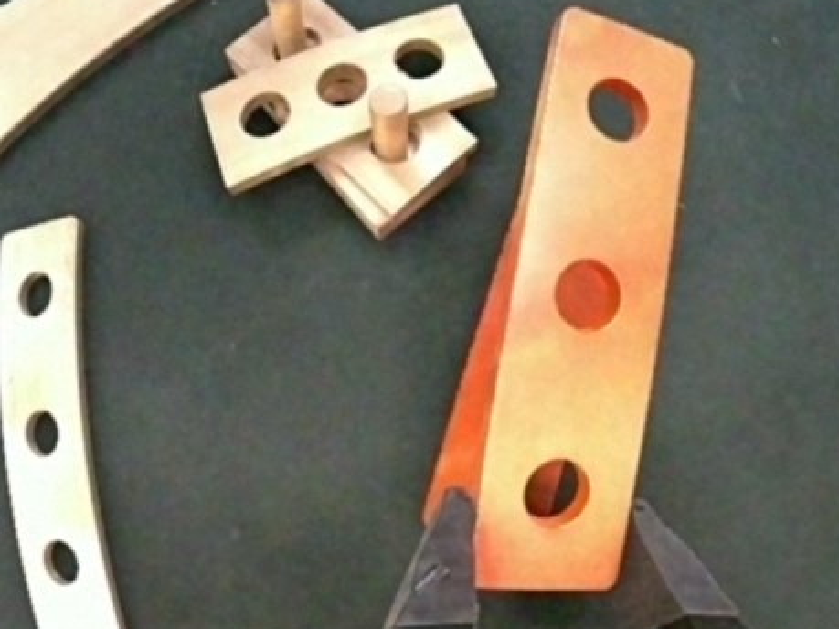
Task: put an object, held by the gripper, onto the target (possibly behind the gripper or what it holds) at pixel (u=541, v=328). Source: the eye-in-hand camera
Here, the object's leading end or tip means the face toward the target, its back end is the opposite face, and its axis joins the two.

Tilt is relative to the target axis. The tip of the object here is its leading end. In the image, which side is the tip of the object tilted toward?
Left
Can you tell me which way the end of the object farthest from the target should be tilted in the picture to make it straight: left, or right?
Left
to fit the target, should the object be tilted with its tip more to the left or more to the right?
right
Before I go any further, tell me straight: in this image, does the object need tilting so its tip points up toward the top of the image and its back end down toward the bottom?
No
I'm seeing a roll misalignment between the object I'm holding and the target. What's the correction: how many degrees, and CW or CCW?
9.2° CW
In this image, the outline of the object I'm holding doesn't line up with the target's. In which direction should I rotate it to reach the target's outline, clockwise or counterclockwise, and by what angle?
Clockwise, 9.2°.
